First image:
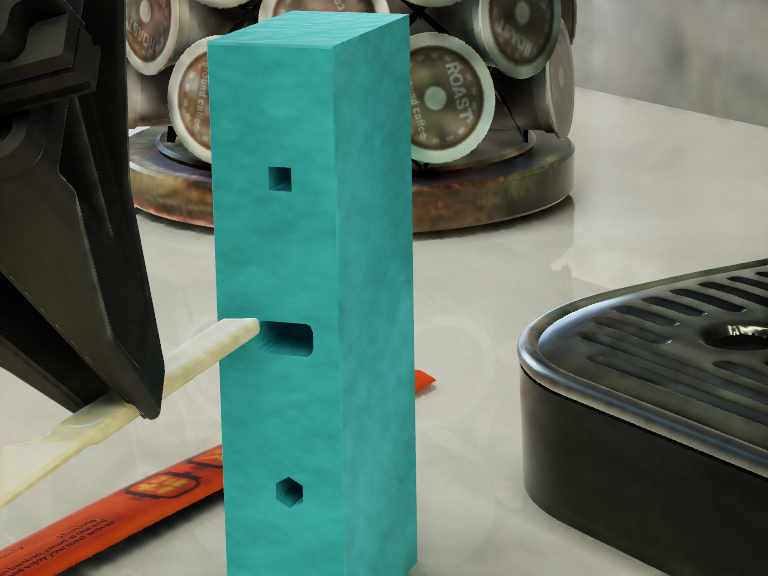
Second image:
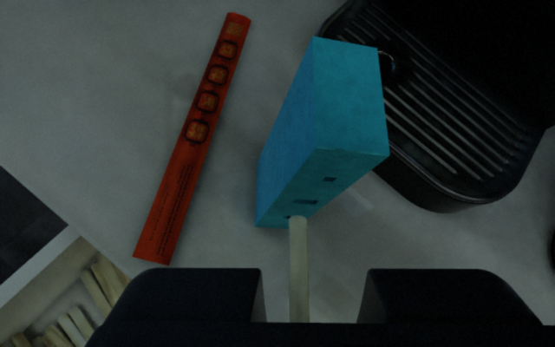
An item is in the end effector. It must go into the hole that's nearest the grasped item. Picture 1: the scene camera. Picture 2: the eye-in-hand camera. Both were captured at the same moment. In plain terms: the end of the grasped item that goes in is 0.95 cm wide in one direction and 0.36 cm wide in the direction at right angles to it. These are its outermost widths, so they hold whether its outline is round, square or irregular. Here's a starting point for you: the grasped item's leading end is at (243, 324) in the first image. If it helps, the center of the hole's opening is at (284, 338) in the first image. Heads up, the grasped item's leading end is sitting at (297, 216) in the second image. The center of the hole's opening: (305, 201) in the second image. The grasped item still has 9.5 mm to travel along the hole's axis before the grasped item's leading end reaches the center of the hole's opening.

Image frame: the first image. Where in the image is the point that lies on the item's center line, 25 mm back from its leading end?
(196, 355)
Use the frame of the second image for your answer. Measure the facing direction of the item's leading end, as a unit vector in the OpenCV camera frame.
[0.01, -0.93, 0.37]
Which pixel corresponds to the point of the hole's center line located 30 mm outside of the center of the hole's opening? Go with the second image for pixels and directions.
(306, 258)
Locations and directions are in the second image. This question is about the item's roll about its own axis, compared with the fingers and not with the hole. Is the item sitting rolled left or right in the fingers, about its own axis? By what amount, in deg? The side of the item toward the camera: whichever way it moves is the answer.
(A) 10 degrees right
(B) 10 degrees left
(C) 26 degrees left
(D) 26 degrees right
A
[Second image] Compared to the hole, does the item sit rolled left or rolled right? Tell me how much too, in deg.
left, 5 degrees
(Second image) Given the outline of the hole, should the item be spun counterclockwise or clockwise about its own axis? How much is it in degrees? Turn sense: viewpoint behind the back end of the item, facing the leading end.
clockwise, 5 degrees
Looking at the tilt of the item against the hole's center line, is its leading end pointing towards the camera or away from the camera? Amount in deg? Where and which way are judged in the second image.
0 degrees
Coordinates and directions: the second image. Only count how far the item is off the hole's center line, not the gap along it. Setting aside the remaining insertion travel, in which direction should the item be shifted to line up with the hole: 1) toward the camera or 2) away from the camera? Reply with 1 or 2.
2
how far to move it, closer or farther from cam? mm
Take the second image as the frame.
farther, 7 mm
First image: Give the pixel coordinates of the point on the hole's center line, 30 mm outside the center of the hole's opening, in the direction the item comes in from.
(231, 376)
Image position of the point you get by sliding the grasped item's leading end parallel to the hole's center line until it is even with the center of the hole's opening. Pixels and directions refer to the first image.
(259, 313)
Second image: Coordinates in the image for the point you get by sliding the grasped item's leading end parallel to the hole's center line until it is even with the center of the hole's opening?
(297, 198)
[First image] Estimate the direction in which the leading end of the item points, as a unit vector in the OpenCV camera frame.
[0.33, -0.24, 0.91]
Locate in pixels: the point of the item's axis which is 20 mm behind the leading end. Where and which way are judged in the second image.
(298, 256)
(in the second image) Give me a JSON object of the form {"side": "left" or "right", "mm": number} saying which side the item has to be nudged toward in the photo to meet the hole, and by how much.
{"side": "right", "mm": 4}
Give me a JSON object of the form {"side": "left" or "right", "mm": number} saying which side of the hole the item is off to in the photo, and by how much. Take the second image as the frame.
{"side": "left", "mm": 4}
